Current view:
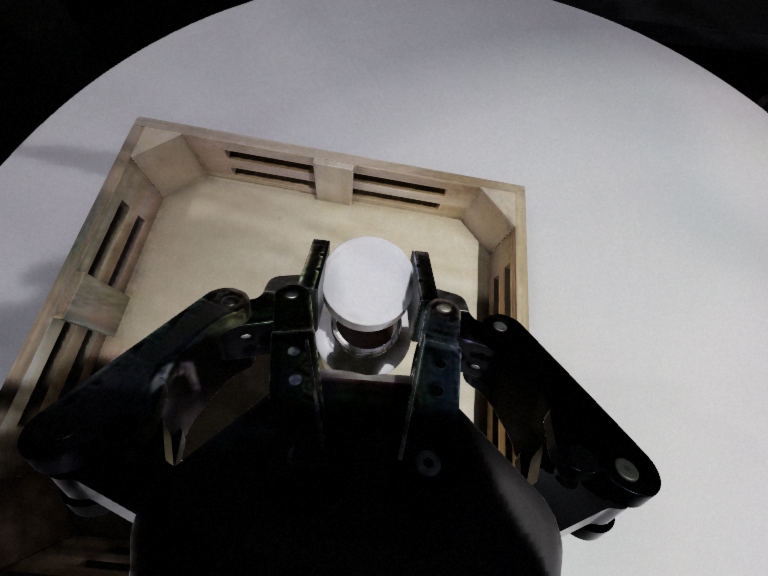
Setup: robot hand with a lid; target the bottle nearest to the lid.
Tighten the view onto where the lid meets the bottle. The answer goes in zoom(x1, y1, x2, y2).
zoom(250, 190, 430, 370)
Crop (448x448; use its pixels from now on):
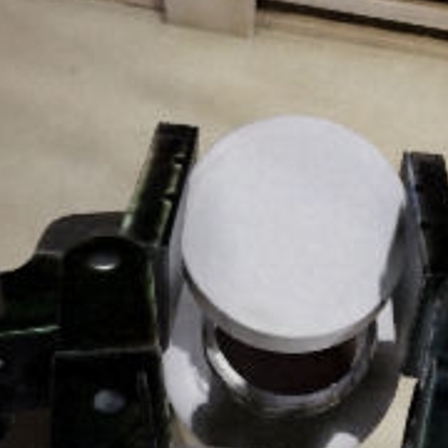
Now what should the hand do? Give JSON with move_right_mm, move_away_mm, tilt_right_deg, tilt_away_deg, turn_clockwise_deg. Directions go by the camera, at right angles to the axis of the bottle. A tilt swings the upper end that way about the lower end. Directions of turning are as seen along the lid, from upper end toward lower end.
{"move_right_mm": 3.2, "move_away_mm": -7.3, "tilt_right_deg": 0, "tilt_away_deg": 2, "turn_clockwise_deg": 0}
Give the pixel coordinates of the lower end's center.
(292, 242)
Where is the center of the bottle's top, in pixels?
(292, 317)
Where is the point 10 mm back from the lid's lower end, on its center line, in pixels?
(296, 223)
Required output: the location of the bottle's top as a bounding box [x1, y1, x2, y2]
[205, 236, 377, 405]
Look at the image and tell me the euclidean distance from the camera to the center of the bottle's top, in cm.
17.2 cm
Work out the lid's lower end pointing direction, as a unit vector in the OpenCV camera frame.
[-0.11, 0.31, 0.94]
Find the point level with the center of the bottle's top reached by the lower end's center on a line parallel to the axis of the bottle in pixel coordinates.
(284, 280)
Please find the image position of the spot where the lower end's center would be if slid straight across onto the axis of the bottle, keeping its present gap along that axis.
(301, 283)
